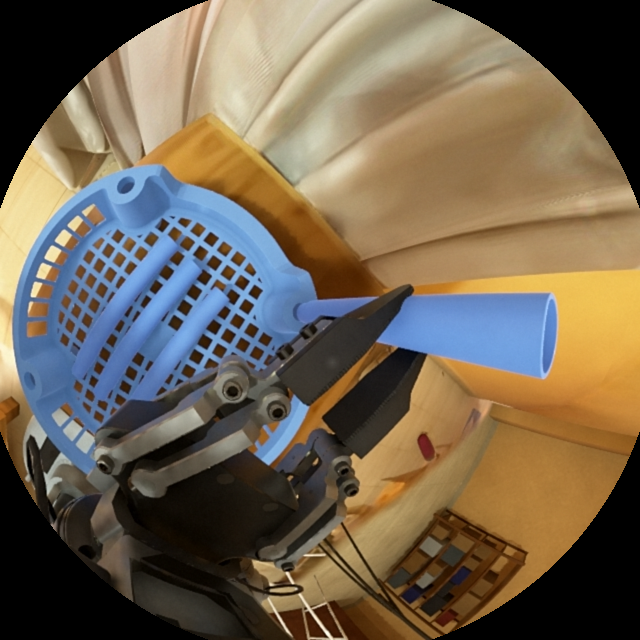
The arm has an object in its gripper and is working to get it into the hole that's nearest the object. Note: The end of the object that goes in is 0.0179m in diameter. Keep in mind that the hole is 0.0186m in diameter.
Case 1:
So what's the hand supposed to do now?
Tilt the object's tail end 6° farther from the camera, pivoting on its leading end. Shift the object 1.7 mm farther from the camera. Then slide it straight in.

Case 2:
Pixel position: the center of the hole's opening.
(301, 312)

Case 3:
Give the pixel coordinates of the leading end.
(306, 312)

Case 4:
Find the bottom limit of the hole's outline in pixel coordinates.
(301, 322)

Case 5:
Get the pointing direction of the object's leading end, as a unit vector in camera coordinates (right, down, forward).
[-0.37, -0.06, 0.93]

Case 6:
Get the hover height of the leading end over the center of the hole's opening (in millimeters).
13.4

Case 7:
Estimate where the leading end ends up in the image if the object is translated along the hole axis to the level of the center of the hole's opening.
(300, 312)

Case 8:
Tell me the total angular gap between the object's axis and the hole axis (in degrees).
6
